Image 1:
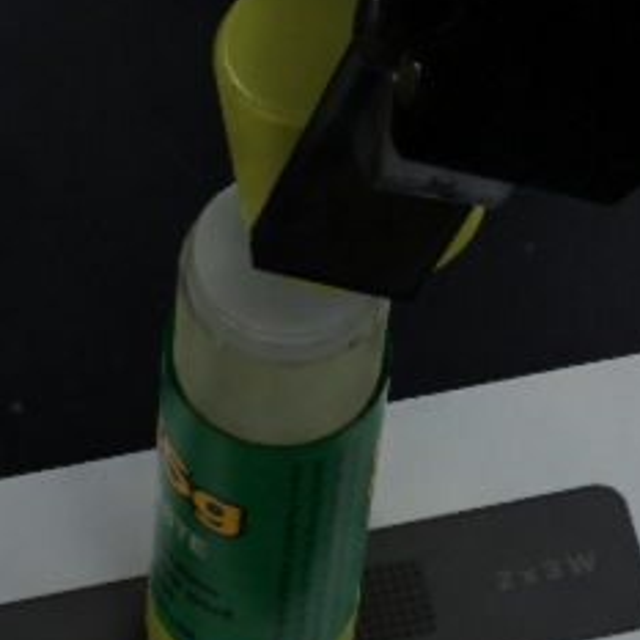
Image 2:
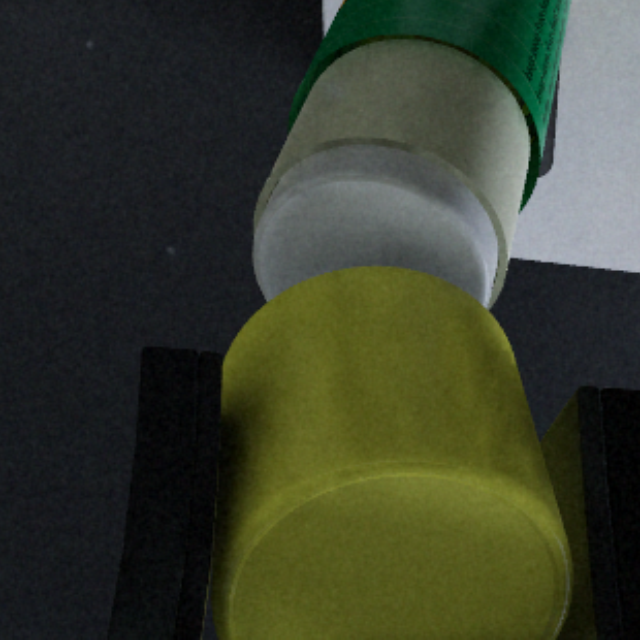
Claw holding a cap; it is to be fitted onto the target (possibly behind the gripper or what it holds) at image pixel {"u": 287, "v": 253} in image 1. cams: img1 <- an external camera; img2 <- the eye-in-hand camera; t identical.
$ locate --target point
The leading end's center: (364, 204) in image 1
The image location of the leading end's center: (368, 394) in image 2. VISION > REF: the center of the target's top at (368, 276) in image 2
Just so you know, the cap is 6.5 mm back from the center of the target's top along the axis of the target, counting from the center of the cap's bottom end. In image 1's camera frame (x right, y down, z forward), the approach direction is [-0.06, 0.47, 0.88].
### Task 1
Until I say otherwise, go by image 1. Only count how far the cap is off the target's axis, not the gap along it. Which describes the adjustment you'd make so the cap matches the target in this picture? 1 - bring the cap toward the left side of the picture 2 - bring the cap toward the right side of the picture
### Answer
1

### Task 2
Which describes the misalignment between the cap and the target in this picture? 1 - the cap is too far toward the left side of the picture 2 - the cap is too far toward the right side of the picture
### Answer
2

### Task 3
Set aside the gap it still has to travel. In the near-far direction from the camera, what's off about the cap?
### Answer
It's too far from the camera.

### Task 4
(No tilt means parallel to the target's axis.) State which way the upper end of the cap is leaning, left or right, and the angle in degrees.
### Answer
Left, 12 degrees

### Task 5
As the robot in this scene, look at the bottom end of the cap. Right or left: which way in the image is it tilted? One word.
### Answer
right

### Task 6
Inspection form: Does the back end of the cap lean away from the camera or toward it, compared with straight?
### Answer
The back end leans 13° away from the camera.

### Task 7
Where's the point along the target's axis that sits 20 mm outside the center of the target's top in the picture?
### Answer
(295, 172)

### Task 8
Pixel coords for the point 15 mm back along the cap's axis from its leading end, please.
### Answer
(349, 119)

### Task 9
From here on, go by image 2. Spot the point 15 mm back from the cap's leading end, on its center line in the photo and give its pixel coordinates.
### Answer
(381, 493)

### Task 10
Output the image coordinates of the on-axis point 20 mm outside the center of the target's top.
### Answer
(322, 412)

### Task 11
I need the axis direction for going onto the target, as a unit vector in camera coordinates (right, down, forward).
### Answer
[0.19, -0.53, 0.83]

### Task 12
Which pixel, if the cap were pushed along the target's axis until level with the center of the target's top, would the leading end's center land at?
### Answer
(381, 352)

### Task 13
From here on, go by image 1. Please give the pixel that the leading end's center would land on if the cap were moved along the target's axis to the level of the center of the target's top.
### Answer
(361, 230)

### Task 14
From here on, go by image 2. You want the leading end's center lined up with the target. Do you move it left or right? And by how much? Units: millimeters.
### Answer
3.7 mm left

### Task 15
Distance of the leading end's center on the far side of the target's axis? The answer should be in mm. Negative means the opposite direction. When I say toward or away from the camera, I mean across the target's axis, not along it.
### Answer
9.2

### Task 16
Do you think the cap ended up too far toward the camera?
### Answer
No
